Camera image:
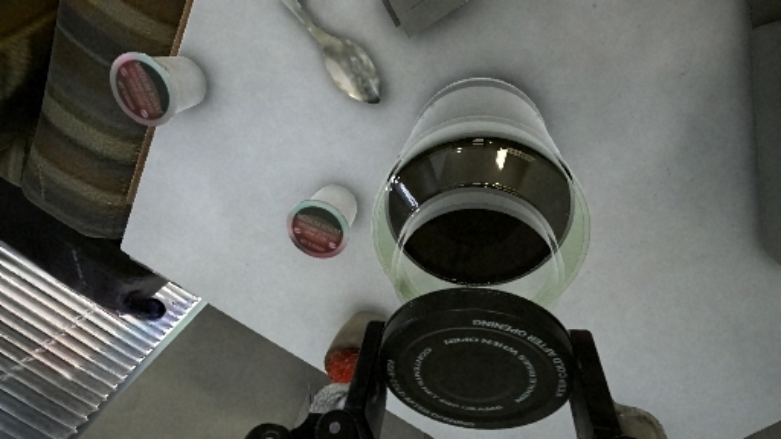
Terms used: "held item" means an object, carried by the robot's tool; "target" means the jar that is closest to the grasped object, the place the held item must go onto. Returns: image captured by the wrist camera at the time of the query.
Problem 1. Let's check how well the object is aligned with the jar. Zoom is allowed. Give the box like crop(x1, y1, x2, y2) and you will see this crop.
crop(280, 89, 630, 439)
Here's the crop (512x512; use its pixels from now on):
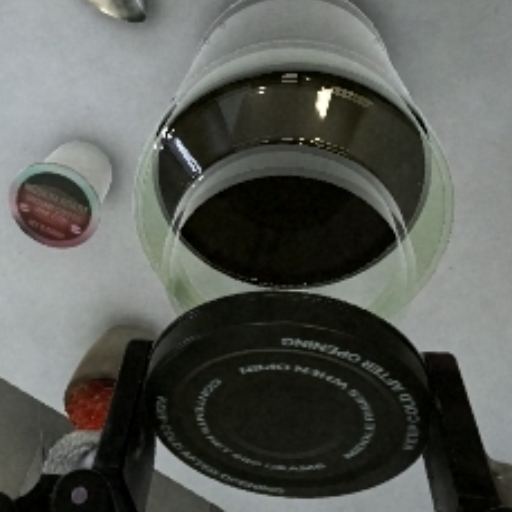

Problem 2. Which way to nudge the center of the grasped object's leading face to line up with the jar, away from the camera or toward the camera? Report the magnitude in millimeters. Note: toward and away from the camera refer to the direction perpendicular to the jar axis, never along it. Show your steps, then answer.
Leading end at [282, 388], jar at [283, 279]
Gap along the axis ≈ 10.3 mm
Pushed straight on, it lands at [282, 359]
Its miss has a component of 80.1 px away from the camera
Scale that way ≈ 3.16 px/mm
Offset = 80.1 / 3.16 = 25.3 mm
So: toward, 25.3 mm

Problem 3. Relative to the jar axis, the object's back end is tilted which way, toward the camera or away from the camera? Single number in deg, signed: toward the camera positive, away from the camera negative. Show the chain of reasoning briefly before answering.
If it were straight, the object would be seen about 44° from end-on
It's seen about 53° from end-on
Its back end leans 53 - 44 = 9° away from the camera, so its leading end points toward the camera
So: -9
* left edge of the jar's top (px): [161, 274]
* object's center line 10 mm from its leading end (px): [282, 424]
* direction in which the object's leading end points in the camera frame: [0.16, -0.57, 0.81]
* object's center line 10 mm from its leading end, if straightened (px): [281, 420]
